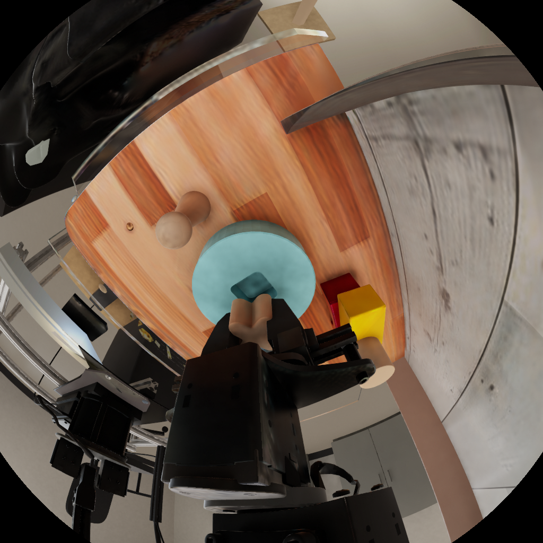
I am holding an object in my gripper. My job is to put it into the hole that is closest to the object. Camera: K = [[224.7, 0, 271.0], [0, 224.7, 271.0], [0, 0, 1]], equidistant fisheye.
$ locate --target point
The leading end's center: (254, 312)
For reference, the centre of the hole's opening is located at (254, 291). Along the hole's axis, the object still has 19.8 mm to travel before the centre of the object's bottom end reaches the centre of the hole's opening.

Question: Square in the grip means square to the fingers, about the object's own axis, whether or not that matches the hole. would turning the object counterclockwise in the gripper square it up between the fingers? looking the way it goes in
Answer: yes
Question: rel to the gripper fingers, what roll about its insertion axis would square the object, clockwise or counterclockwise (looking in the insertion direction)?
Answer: counterclockwise
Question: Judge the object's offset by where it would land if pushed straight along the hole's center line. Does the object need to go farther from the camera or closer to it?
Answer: Closer to the camera, by 3 mm.
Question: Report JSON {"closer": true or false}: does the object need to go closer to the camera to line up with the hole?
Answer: {"closer": true}
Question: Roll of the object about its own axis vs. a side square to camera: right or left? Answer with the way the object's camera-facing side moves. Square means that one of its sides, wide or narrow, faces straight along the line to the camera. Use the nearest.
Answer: Left
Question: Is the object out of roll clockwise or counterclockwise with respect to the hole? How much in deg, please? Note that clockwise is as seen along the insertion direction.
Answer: Clockwise, 23°
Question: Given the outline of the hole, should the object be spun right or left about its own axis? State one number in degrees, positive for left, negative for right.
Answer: +23
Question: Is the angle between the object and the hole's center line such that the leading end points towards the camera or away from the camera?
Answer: Away
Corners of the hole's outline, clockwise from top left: (228, 288), (258, 269), (279, 294), (250, 311)
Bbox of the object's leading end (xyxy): [230, 291, 277, 330]
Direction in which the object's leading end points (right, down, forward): [-0.07, -0.43, 0.90]
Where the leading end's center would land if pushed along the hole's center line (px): (253, 294)
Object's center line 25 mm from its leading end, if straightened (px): (256, 340)
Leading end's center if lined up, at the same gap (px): (255, 309)
